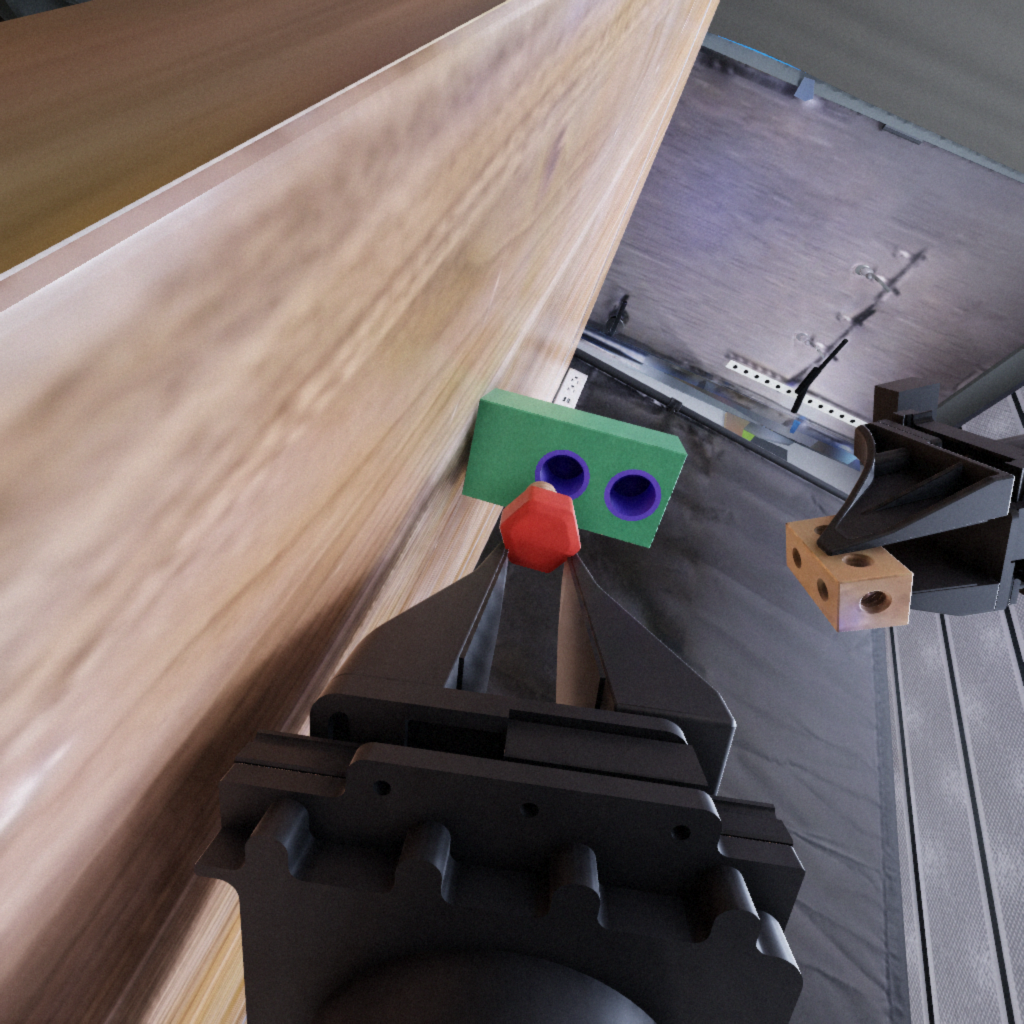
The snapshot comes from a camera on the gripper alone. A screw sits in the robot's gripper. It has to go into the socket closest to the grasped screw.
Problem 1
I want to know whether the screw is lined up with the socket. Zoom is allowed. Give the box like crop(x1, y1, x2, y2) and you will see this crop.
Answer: crop(480, 400, 620, 540)
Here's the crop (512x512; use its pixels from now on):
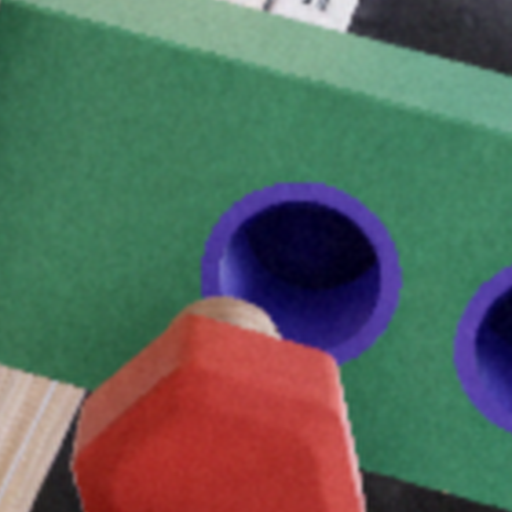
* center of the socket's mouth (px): (299, 278)
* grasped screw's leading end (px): (221, 349)
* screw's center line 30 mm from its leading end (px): (220, 485)
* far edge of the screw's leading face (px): (205, 401)
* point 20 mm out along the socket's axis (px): (279, 348)
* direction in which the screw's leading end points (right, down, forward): [0.06, -0.42, 0.90]
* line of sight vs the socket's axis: 20°
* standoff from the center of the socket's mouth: 7.2 mm
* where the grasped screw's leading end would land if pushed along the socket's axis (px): (230, 324)
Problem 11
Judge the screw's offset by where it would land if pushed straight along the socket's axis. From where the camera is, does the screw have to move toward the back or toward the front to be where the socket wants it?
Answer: front
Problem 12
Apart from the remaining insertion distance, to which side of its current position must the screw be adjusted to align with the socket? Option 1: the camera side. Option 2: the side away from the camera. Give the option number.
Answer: 1
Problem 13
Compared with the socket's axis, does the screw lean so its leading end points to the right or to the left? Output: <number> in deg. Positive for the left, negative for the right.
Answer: 8
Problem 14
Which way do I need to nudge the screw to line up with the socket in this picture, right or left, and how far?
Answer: Right, 5.4 mm
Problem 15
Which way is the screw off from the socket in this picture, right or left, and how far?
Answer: Left, 5.4 mm
